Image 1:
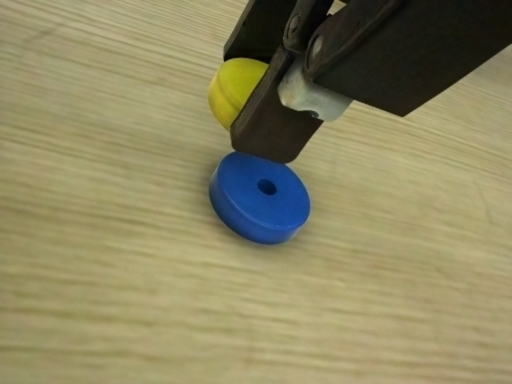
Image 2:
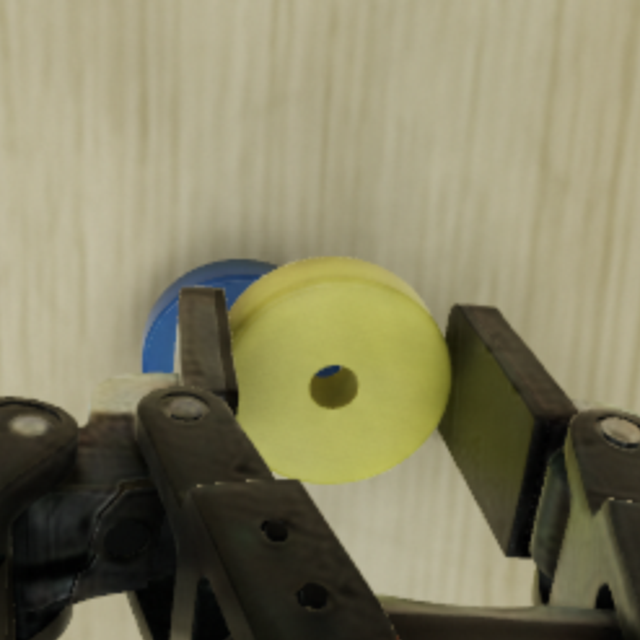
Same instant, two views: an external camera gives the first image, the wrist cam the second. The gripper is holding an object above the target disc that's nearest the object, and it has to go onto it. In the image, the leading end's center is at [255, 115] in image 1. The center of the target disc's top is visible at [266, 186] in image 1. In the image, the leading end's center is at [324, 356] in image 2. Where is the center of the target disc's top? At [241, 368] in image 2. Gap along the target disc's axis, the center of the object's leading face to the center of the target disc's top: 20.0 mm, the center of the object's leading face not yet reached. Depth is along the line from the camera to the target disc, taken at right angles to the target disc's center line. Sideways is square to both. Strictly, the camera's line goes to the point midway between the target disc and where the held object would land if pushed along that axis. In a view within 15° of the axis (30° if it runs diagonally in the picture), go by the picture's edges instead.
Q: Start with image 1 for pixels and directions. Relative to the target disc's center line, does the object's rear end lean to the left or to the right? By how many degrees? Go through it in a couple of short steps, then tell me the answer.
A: Leading end at [255, 115]
10 mm back along its center line: [269, 93]
If it were straight, that would be at [268, 93]
The difference has a component of 0.4 px to the right
At about 3.05 px/mm, that's 0.4 / 3.05 = 0.1 mm
Its rear end leans asin(0.1 / 10) = 1° that way, so its leading end points to the left
=> right, 1°

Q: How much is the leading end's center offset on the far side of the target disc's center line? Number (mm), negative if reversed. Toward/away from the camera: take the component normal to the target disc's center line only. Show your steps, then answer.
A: Image 1: leading end at [255, 115], target disc at [266, 186]
Image 2: leading end at [324, 356], target disc at [241, 368]
Let g be the gap along the axis, d the offset away from image 1's camera, and s the offset to the right in image 1
s ≈ -16.6 mm
In image 1 it looks 17.6 mm out along the axis: 0.78 g + 0.62 d + 0.03 s = 17.6
In image 2 it looks 13.8 mm across the axis (right is positive): 0.76 d - 0.65 s = 13.8
Solving: g = 20.1 mm, d = 4.0 mm
=> 4.0

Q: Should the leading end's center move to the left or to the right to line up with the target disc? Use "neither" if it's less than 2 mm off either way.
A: right
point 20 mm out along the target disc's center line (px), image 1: [293, 148]
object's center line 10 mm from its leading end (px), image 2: [334, 386]
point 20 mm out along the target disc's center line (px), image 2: [250, 422]
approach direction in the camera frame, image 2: [0.03, -0.32, 0.95]
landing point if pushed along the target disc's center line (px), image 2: [307, 308]
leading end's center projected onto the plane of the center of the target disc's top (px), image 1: [231, 155]

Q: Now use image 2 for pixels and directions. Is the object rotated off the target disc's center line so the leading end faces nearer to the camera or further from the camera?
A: nearer

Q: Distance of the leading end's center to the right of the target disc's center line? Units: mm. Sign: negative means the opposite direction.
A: 14.5
